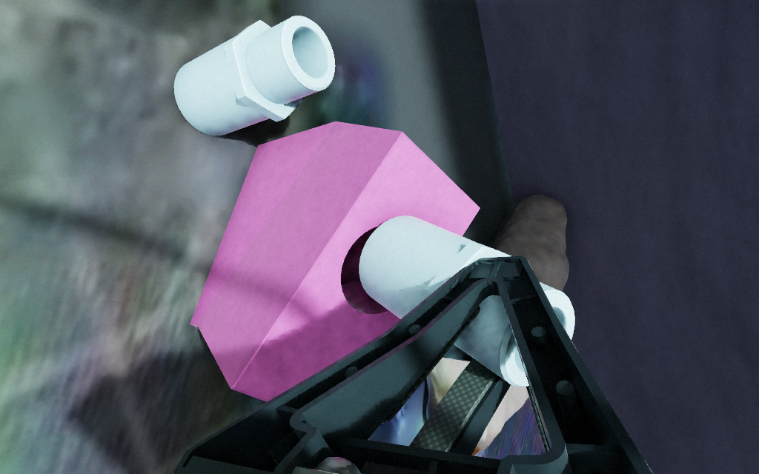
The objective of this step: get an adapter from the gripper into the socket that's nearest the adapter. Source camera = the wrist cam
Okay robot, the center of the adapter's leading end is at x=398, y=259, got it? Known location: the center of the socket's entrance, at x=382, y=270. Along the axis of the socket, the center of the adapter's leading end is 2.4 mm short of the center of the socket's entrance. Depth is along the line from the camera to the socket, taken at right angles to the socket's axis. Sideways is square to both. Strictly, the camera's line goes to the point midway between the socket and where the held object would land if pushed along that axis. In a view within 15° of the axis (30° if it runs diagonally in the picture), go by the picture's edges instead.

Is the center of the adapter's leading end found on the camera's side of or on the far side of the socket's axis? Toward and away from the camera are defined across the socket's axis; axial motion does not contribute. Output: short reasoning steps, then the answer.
Leading end at x=398, y=259, socket at x=382, y=270
Gap along the axis ≈ 2.4 mm
Pushed straight in, it lands at x=394, y=257
Its miss has a component of 4.1 px away from the camera
Scale that way ≈ 2.3 px/mm
Offset = 4.1 / 2.3 = 1.8 mm
So: Far side
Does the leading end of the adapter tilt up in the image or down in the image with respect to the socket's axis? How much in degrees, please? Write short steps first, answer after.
Leading end at x=398, y=259
30 mm back along its center line: x=456, y=292
If it were straight, that would be at x=456, y=291
The difference has a component of 1.0 px down in the image
At about 3.47 px/mm, that's 1.0 / 3.47 = 0.3 mm
Its tail end leans asin(0.3 / 30) = 1° that way, so its leading end points up in the image
So: 1° up
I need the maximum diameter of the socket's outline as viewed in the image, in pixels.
95
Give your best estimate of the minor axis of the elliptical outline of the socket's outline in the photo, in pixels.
74
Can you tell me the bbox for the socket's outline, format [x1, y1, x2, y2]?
[340, 224, 420, 313]
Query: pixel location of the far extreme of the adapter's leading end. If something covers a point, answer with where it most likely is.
x=427, y=277
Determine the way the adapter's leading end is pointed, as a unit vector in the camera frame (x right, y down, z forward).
[-0.52, -0.28, 0.81]
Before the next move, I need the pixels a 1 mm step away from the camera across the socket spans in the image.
2.3
